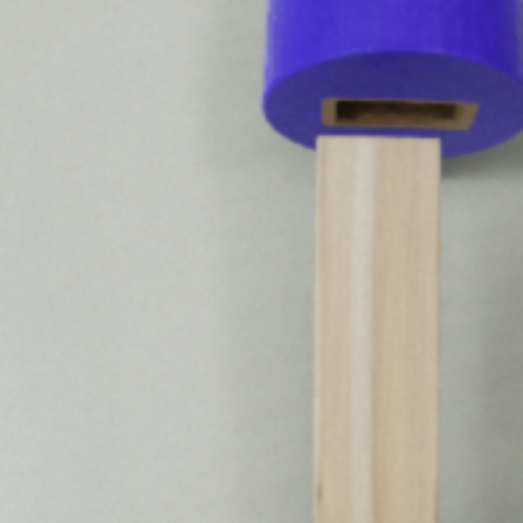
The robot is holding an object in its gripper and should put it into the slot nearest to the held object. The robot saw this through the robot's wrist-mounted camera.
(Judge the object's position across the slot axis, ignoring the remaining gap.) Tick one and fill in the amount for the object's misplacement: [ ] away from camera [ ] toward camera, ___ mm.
Toward camera, 10.1 mm

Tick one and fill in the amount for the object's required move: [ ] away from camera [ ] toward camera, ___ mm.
Away from camera, 10.1 mm

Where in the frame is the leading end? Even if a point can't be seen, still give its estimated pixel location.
[378, 141]

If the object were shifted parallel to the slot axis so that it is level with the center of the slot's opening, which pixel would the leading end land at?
[378, 85]

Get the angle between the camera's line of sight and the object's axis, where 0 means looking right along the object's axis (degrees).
73°

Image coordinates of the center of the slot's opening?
[398, 113]

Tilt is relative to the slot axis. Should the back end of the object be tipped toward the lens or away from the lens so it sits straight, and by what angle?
Toward the lens, 6°

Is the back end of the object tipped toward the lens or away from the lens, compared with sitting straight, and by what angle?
Away from the lens, 6°

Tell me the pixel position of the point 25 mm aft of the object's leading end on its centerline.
[377, 314]

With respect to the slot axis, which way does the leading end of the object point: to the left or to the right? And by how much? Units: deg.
Right, 1°

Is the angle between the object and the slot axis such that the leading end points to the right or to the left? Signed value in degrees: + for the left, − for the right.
-1

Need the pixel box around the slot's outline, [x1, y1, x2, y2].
[335, 100, 465, 127]

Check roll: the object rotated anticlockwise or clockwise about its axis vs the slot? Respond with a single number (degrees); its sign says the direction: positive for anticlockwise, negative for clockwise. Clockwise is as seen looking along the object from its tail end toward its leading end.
3

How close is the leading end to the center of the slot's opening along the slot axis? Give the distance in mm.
9.0 mm

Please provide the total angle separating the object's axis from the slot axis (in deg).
6°
